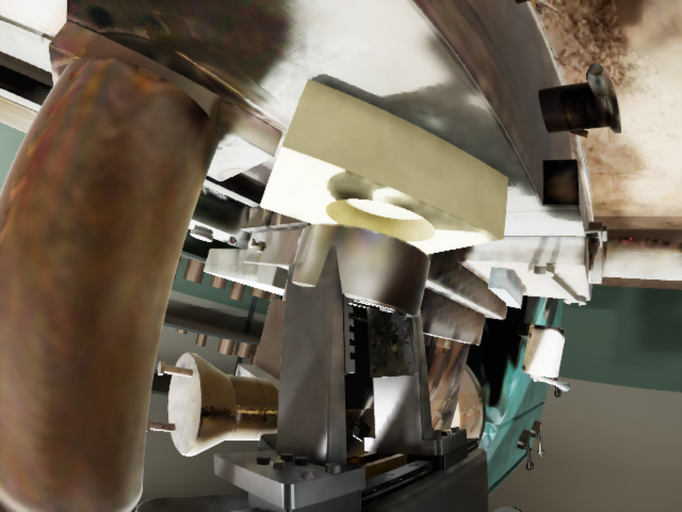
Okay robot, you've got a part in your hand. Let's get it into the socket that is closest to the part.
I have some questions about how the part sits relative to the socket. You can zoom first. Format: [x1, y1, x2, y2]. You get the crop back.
[220, 50, 510, 340]
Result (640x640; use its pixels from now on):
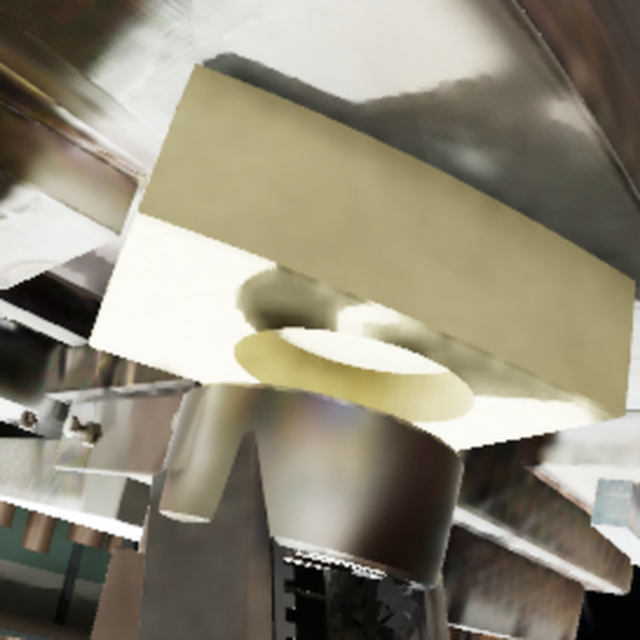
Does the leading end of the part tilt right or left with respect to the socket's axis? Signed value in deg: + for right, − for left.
1
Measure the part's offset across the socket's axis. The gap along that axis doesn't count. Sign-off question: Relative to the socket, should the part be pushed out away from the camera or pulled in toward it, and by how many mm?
Out away from the camera, 28.1 mm
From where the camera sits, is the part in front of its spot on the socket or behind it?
in front
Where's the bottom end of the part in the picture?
(323, 432)
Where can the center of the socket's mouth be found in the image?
(352, 381)
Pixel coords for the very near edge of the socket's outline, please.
(364, 337)
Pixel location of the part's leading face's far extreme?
(318, 459)
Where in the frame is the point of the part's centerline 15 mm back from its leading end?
(302, 516)
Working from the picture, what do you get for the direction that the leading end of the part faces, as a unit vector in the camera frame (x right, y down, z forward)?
[0.25, -0.95, 0.18]
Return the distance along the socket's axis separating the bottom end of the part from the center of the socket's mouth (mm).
19.4
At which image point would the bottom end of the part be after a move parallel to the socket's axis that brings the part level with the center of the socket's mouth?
(346, 331)
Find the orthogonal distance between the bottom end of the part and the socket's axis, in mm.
28.3
